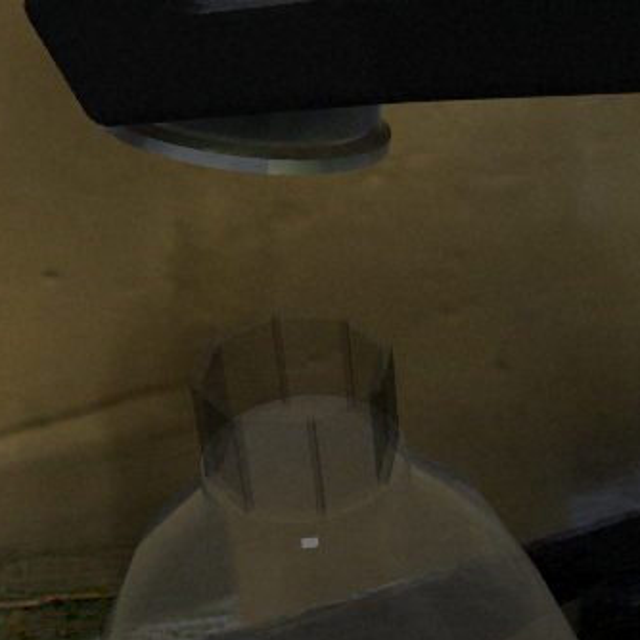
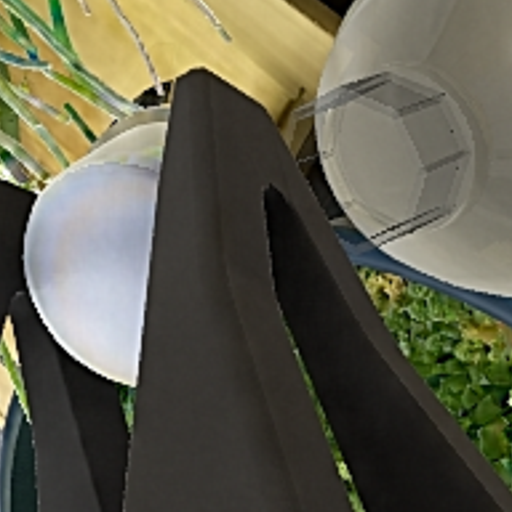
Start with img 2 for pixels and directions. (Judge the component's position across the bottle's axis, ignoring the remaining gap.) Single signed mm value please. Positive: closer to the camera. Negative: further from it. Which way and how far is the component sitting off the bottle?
-3.2

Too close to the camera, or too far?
Too far.

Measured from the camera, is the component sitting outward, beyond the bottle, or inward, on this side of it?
Outward

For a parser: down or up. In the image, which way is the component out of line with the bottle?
up

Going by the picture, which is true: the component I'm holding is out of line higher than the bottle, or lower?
higher

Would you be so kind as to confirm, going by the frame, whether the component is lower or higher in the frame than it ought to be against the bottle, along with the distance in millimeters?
Higher, 1.1 mm

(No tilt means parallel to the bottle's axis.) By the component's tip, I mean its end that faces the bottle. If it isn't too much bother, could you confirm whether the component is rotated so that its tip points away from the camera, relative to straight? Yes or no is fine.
Yes

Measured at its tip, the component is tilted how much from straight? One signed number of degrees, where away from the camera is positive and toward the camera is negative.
+12°

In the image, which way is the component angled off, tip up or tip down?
Tip up
